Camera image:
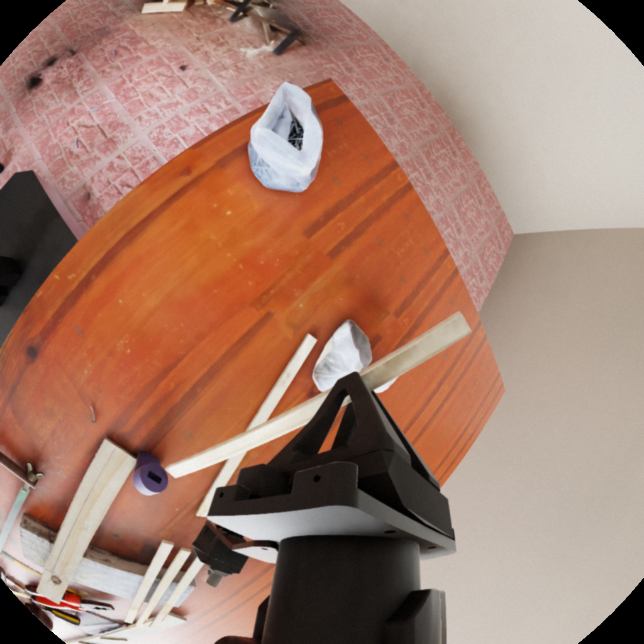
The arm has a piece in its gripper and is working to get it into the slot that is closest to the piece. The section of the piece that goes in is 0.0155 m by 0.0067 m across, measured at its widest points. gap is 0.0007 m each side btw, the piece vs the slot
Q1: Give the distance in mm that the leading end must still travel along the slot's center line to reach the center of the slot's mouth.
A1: Can't tell exactly from this far: probably 1 to 36 mm. A closer look would help.
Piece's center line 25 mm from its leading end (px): (181, 467)
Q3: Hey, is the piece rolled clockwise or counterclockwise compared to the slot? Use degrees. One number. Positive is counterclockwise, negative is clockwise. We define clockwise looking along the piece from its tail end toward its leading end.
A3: -9
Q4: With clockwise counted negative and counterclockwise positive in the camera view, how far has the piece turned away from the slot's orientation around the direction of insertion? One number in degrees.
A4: -9°
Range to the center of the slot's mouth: 33.4 cm
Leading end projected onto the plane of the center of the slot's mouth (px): (167, 473)
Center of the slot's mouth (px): (154, 477)
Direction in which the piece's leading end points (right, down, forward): [-0.79, 0.52, 0.31]
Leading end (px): (171, 472)
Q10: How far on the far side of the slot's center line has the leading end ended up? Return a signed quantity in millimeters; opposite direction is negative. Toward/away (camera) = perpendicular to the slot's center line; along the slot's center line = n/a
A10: 17.1
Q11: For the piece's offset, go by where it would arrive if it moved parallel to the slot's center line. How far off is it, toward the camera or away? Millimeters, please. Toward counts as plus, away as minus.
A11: -17.1 mm
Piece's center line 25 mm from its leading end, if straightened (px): (181, 467)
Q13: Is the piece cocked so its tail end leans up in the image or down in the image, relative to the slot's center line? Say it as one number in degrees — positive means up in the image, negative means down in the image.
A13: -1
